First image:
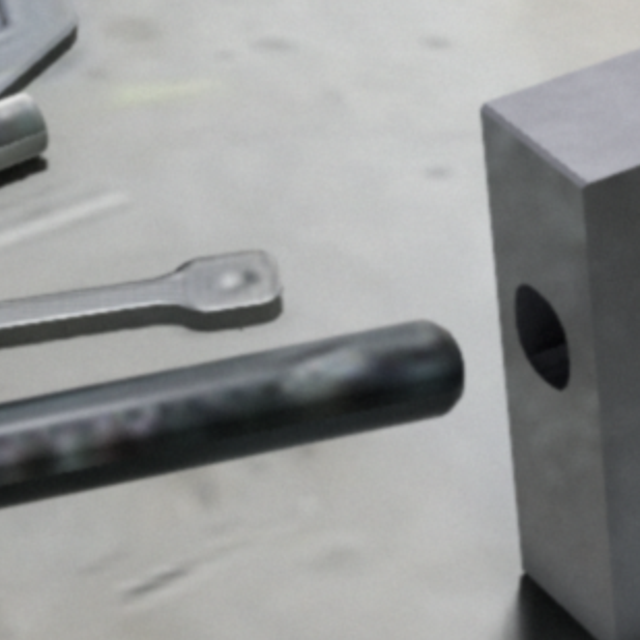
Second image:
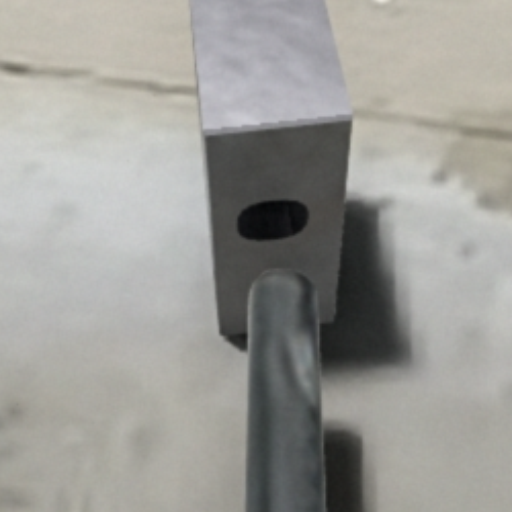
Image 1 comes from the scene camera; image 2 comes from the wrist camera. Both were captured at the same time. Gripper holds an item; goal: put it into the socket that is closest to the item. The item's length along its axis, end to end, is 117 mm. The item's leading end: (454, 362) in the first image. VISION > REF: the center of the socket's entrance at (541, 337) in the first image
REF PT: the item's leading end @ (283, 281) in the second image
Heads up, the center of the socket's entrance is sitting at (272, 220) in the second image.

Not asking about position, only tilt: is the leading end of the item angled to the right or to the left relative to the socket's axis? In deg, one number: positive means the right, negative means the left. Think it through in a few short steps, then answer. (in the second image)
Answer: Leading end at (283, 281)
20 mm back along its center line: (284, 435)
If it were straight, that would be at (307, 440)
The difference has a component of 22.8 px to the left
At about 8.69 px/mm, that's 22.8 / 8.69 = 2.6 mm
Its back end leans asin(2.6 / 20) = 7° that way, so its leading end points to the right
Final answer: 7

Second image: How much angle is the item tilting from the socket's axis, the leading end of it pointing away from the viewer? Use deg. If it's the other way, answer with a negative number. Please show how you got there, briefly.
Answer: If it were straight, the item would be seen about 62° from end-on
It's seen about 57° from end-on
Its back end leans 62 - 57 = 5° toward the viewer, so its leading end points away from the viewer
Final answer: 5

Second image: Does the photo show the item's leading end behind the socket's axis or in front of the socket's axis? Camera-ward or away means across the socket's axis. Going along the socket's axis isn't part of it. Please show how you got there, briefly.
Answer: The second image: leading end at (283, 281), socket at (272, 220)
The first image: leading end at (454, 362), socket at (541, 337)
Let g be the gap along the axis, d the offset away from the second image's camera, and s the offset to the right in the second image
s ≈ 0.1 mm
In the second image it looks 7.7 mm out along the axis: 0.85 g + 0.52 d = 7.7
In the first image it looks -0.6 mm across the axis (down is positive): 0.86 d + 0.51 s = -0.6
Solving: g = 9.5 mm, d = -0.8 mm
Final answer: in front

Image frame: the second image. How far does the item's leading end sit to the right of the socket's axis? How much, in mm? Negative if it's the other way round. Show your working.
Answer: Leading end at (283, 281), socket at (272, 220)
Gap along the axis ≈ 9.5 mm
Pushed straight in, it lands at (273, 217)
Its miss has a component of 0.8 px to the right
Scale that way ≈ 7.21 px/mm
Offset = 0.8 / 7.21 = 0.1 mm
Final answer: 0.1

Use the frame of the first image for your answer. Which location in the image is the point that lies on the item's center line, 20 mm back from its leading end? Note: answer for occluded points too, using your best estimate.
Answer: (251, 404)

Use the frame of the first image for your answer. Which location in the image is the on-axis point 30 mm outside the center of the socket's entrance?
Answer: (261, 443)

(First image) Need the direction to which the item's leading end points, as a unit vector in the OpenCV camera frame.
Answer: [0.92, -0.19, 0.34]

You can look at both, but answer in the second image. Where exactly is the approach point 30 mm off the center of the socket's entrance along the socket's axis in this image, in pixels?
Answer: (308, 447)

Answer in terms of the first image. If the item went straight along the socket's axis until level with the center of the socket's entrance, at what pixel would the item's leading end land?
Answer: (541, 330)

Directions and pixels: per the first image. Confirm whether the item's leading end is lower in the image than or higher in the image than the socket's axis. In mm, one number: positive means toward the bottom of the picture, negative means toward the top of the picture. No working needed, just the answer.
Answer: -0.6

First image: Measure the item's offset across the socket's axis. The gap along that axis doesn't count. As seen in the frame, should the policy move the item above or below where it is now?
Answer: Below
